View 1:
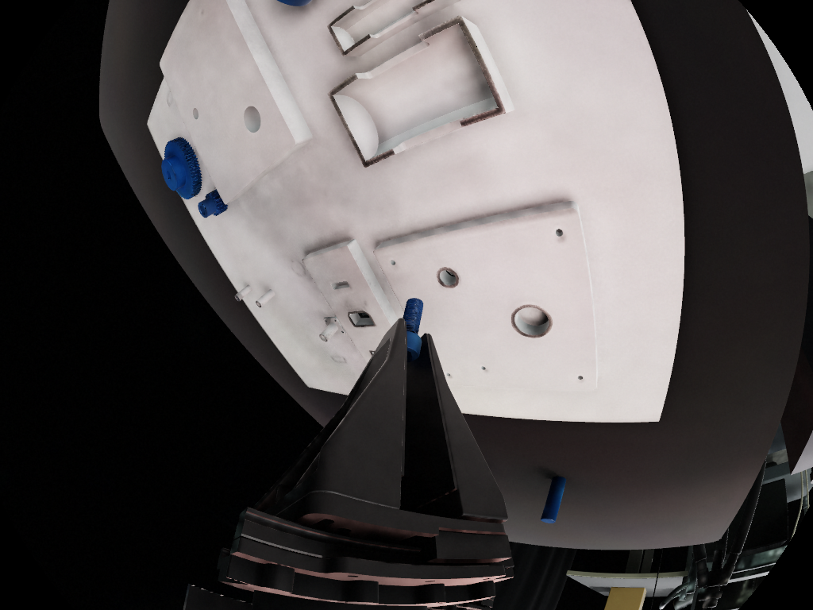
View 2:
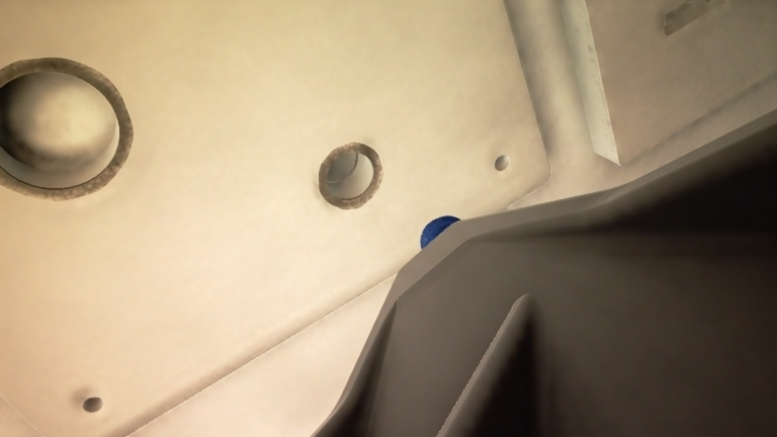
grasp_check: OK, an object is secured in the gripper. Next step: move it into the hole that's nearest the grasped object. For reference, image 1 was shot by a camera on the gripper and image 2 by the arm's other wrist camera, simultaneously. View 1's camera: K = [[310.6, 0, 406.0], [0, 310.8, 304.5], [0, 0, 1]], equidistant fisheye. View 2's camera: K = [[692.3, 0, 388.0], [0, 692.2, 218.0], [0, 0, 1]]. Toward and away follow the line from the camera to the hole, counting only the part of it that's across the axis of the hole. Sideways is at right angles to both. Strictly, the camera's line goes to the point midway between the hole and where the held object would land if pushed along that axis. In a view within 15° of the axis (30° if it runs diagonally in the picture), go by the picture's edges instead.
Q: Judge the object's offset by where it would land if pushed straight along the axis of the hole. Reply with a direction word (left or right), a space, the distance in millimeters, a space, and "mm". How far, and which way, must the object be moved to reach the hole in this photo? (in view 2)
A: left 3.8 mm
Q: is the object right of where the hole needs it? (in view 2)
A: yes
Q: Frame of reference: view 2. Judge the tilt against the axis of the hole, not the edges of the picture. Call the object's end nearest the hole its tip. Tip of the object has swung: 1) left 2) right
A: 2
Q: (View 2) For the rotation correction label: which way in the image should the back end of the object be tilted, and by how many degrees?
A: Right, 6°
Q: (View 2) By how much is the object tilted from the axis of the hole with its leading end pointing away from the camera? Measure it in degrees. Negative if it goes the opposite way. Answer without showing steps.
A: 17
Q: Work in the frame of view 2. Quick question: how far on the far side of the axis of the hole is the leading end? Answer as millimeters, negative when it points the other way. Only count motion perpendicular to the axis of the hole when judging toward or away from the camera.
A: 4.6
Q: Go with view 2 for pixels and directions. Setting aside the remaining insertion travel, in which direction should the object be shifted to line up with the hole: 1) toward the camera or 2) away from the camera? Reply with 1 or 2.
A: 1
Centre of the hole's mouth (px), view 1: [447, 278]
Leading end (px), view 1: [415, 303]
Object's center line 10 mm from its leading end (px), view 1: [411, 320]
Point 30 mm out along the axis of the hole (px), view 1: [423, 313]
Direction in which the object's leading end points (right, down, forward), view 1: [0.18, -0.75, 0.63]
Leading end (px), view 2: [445, 239]
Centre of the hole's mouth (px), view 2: [350, 176]
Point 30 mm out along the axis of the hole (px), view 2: [420, 250]
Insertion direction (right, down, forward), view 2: [-0.39, -0.41, 0.82]
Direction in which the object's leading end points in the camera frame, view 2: [-0.12, -0.29, 0.95]
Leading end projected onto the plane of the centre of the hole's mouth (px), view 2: [380, 177]
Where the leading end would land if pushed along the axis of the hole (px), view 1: [437, 273]
